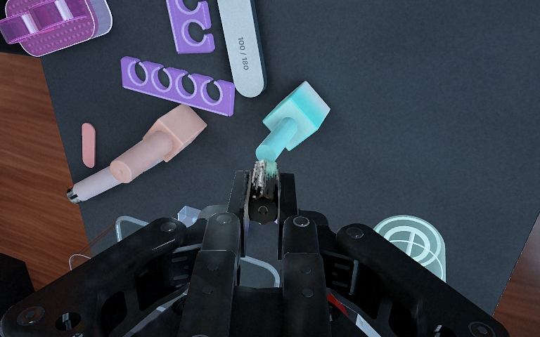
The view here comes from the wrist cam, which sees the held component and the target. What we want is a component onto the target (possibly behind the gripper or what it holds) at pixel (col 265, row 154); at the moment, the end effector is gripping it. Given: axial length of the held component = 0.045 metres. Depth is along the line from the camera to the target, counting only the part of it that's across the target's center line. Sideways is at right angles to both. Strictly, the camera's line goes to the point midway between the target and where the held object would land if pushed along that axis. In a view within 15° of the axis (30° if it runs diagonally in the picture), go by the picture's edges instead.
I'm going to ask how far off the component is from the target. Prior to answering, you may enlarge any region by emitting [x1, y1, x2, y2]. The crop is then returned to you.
[190, 110, 290, 210]
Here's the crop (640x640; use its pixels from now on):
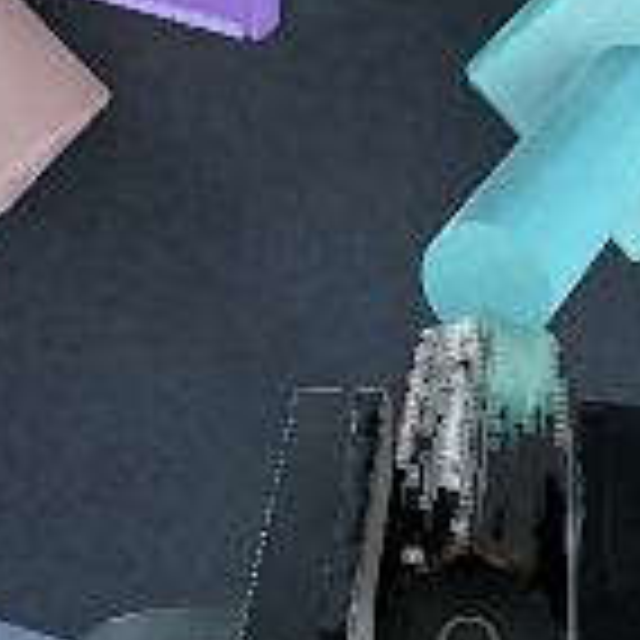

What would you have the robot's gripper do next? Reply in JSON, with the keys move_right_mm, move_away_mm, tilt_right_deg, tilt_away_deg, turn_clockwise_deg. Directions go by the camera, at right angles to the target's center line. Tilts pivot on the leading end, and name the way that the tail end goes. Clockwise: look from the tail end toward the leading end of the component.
{"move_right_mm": -5.6, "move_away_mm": -3.2, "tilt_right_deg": -11, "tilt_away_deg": 18, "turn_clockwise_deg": 0}

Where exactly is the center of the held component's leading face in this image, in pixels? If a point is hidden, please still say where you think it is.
(485, 396)

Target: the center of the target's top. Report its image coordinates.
(486, 285)

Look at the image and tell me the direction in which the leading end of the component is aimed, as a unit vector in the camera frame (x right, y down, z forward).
[0.02, -0.36, 0.93]

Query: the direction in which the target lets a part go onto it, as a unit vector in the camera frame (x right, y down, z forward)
[0.34, -0.47, 0.81]

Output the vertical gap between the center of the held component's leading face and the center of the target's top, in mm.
8.2

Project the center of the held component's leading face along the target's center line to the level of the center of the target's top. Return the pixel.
(519, 350)
